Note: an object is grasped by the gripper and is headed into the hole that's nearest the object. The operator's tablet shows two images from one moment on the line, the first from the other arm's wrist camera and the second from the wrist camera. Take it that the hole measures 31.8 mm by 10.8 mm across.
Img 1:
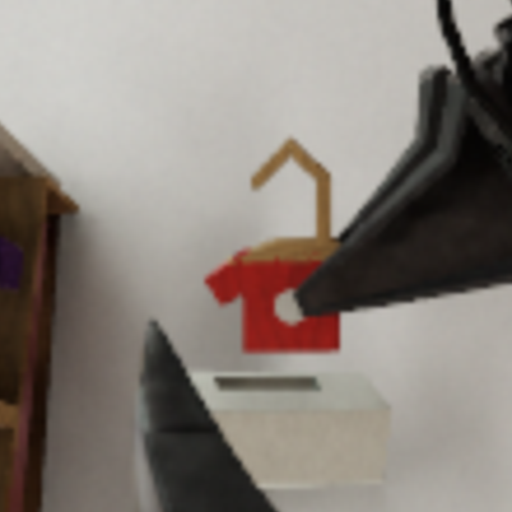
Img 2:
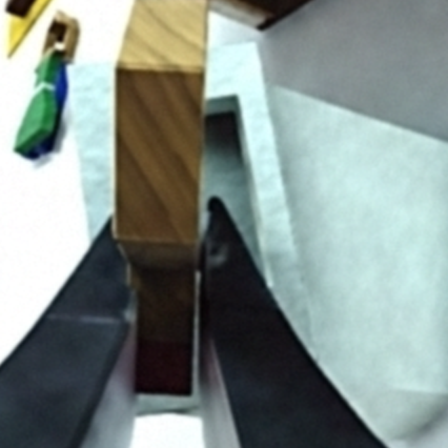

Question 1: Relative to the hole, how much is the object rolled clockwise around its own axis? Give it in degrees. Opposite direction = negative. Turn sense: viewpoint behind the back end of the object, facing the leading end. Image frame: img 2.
12

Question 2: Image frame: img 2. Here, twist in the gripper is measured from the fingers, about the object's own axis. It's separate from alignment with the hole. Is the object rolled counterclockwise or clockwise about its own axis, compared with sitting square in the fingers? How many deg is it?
clockwise, 1 degree

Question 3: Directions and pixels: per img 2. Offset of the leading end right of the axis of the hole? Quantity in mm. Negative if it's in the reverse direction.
-7

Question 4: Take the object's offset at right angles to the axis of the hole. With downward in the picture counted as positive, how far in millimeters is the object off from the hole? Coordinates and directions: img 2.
+6 mm

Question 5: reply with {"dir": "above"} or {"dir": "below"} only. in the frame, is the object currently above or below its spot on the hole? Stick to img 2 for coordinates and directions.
{"dir": "below"}

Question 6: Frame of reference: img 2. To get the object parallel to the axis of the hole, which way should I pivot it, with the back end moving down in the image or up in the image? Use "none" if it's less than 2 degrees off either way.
down

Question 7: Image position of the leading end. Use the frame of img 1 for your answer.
(291, 349)

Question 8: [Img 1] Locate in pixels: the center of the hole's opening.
(267, 383)

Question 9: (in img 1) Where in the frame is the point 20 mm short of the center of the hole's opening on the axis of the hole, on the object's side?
(273, 321)

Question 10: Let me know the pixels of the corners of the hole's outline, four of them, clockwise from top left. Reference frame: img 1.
(213, 376), (314, 377), (322, 389), (217, 389)

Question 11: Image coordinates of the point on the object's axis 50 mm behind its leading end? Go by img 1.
(290, 180)

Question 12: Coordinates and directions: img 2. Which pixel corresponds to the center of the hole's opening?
(221, 193)

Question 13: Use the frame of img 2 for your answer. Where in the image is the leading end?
(174, 219)

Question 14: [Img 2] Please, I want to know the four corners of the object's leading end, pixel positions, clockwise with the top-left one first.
(155, 124), (203, 127), (195, 318), (142, 315)

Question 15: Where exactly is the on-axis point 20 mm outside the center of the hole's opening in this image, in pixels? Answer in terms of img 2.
(226, 174)

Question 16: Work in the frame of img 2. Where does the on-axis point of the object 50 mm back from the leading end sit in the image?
(164, 115)

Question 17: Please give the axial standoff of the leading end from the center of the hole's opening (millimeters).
14 mm

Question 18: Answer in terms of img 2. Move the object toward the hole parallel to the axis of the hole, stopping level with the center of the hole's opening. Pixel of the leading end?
(176, 228)

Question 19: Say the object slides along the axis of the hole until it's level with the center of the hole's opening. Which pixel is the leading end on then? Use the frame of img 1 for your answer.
(286, 392)
